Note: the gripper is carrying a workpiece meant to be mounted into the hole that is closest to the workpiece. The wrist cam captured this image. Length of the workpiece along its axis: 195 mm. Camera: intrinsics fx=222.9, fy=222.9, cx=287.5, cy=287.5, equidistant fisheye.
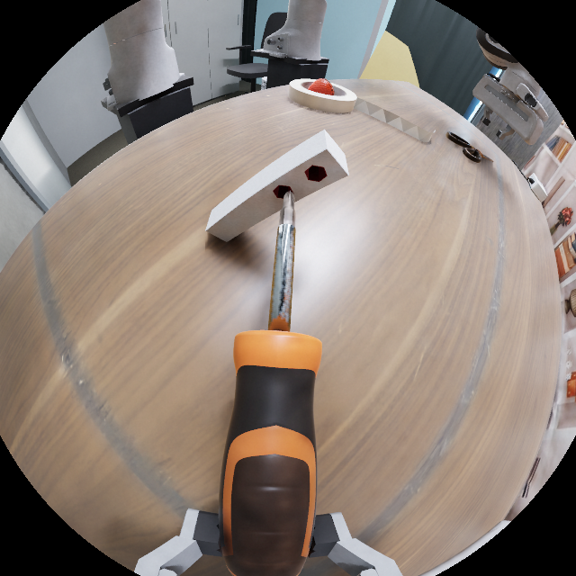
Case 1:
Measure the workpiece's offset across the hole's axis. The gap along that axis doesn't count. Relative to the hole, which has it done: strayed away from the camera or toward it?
toward
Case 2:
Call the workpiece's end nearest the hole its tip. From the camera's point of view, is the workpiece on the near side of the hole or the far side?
The near side.
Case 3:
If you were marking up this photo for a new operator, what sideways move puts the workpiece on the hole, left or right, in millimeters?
Left, 3.3 mm
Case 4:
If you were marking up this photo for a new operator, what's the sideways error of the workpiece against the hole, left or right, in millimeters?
Right, 3.3 mm
